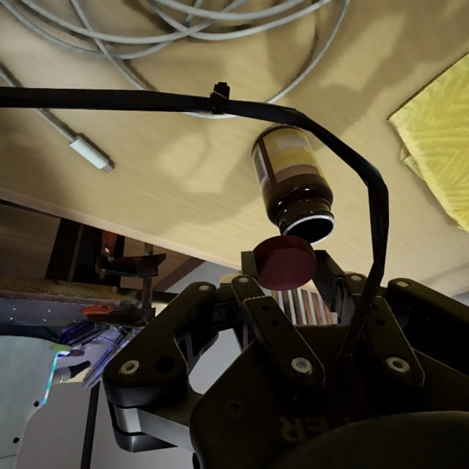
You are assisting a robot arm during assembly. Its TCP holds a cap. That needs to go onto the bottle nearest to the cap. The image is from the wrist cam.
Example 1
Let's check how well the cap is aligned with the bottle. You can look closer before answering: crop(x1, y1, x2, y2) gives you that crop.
crop(150, 140, 350, 340)
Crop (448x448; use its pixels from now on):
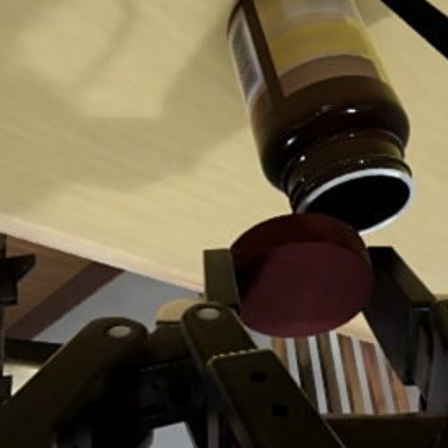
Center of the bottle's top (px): (355, 208)
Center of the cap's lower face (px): (294, 266)
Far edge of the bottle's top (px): (361, 235)
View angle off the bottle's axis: 60 degrees
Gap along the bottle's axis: 13.1 mm
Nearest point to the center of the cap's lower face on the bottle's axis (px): (369, 246)
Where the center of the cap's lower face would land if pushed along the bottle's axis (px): (283, 227)
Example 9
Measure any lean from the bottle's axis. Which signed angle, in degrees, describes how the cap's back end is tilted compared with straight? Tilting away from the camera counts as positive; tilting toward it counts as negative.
-17°
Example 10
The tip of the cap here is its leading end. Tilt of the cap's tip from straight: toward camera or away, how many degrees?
Away, 17°
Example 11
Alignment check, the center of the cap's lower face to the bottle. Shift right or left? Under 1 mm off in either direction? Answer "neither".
Right
